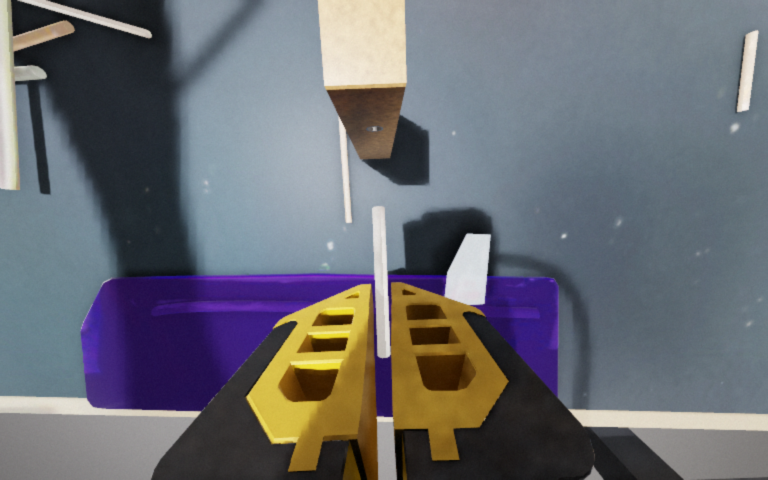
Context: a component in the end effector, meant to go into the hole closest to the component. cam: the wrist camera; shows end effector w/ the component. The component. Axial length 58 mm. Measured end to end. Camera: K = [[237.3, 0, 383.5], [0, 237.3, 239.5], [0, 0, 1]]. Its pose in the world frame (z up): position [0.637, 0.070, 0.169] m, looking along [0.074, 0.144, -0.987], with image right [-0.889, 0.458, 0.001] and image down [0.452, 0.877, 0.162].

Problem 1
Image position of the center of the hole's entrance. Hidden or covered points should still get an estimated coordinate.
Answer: (374, 128)
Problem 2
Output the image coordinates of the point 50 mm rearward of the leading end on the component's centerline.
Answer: (383, 335)
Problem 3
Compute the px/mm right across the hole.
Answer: 2.5
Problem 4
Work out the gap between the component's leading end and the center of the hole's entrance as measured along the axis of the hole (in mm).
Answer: 31 mm
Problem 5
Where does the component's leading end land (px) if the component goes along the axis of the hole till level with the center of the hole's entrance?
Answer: (374, 124)
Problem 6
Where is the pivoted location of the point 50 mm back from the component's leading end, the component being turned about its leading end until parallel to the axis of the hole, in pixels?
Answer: (383, 323)
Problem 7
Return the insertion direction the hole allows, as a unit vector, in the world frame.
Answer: [-0.42, -0.91, 0.00]
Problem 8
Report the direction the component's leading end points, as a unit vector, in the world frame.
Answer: [-0.41, -0.88, -0.23]
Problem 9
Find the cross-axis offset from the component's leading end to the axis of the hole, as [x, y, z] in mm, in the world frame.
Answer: [0.2, -0.1, -5.3]
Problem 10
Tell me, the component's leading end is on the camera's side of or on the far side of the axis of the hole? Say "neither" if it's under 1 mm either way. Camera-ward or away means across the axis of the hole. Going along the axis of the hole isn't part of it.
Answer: Camera's side
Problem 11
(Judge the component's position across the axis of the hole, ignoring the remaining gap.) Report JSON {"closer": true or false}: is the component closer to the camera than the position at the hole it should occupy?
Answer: {"closer": true}
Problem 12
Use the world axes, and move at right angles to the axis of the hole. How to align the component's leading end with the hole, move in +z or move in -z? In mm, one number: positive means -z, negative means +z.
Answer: 5
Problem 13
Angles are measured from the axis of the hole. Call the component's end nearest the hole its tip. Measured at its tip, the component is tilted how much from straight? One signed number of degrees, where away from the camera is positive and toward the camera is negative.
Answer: +13°
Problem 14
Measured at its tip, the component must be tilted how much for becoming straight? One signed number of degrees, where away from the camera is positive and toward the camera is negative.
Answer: -13°
